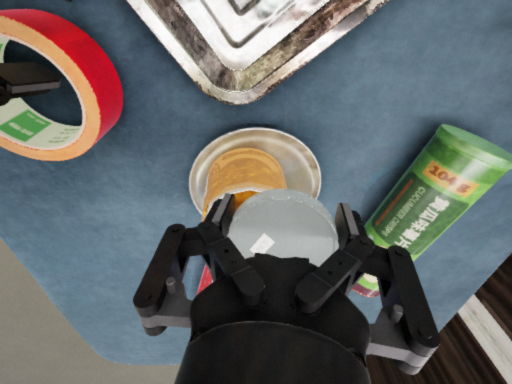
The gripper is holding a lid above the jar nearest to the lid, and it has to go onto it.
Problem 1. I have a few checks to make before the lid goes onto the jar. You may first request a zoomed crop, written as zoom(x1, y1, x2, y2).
zoom(160, 50, 440, 330)
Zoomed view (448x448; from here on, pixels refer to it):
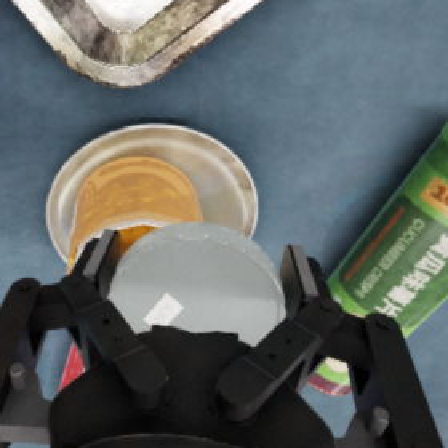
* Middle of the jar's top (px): (141, 278)
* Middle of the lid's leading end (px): (195, 299)
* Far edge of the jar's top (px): (148, 322)
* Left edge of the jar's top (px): (73, 285)
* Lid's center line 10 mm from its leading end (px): (194, 311)
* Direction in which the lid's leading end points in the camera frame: [0.12, -0.40, 0.91]
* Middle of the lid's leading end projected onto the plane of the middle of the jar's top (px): (189, 265)
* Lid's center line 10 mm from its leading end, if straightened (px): (197, 314)
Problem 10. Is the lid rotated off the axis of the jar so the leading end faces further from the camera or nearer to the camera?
Further
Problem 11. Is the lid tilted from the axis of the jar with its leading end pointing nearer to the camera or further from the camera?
Further
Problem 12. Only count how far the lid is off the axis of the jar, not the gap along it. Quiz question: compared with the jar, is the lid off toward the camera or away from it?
Toward it
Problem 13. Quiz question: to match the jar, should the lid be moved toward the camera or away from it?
Away from it
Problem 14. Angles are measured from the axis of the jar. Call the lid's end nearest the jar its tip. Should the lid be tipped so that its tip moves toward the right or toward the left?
Its tip should move toward the left.
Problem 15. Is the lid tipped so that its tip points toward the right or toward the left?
Its tip points toward the right.
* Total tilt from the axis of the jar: 17.0 deg
